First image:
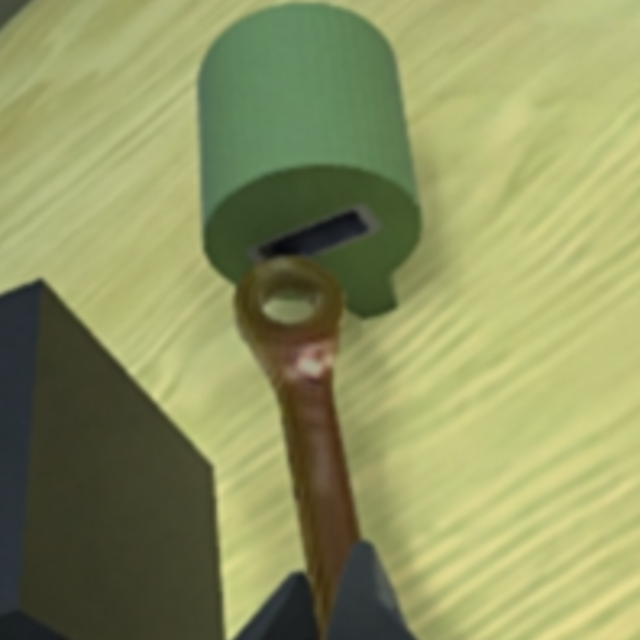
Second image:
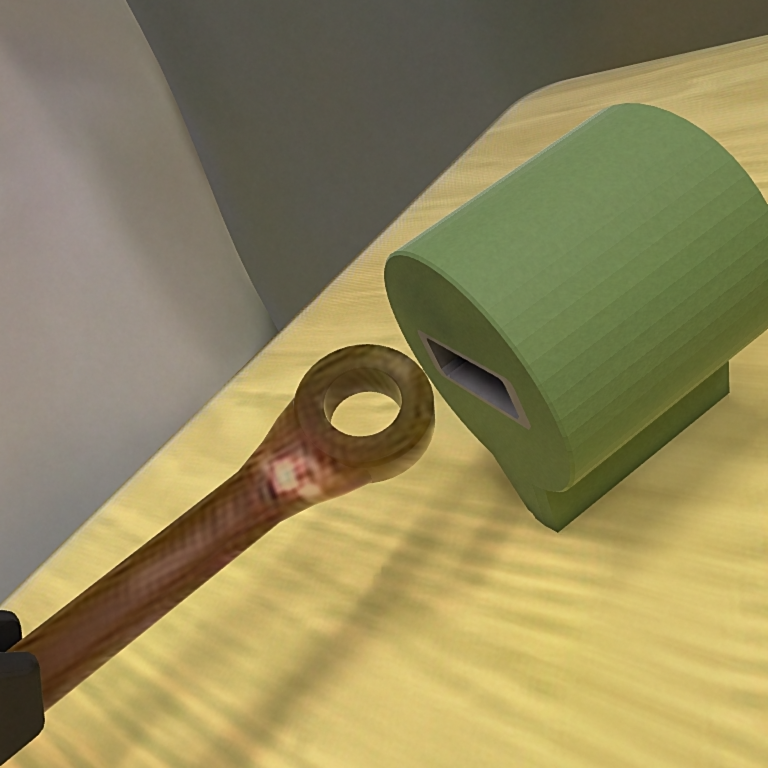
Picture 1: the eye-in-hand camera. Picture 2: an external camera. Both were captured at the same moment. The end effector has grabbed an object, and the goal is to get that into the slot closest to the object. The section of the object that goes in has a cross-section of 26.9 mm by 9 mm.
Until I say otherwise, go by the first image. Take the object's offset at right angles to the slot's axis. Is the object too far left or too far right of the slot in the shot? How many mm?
Left, 8.5 mm
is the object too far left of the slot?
yes
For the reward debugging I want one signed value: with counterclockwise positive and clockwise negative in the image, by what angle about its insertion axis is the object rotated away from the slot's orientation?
-30.9°
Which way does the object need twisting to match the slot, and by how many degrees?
Counterclockwise, 30.9°
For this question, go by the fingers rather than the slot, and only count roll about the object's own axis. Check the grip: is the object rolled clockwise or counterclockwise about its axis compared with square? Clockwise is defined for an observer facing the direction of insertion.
Clockwise
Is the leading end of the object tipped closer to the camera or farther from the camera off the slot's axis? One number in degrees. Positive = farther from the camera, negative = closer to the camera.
3.5
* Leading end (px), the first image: (281, 266)
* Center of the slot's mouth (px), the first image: (312, 240)
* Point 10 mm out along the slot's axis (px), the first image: (315, 272)
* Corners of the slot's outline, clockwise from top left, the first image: (255, 248), (354, 209), (371, 231), (274, 268)
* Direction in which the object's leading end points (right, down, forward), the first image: [-0.15, -0.86, 0.49]
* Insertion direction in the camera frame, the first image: [-0.07, -0.90, 0.44]
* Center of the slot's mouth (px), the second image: (470, 376)
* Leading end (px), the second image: (416, 371)
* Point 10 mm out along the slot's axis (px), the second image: (429, 406)
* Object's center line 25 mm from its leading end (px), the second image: (318, 449)
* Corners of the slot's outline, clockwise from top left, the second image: (424, 336), (502, 379), (521, 422), (443, 373)
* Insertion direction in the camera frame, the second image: [0.79, -0.58, 0.19]
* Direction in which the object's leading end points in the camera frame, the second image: [0.75, -0.59, 0.29]
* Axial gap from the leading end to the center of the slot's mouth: 6.8 mm
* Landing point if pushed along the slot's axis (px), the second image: (443, 352)
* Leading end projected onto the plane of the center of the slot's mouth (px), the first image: (279, 244)
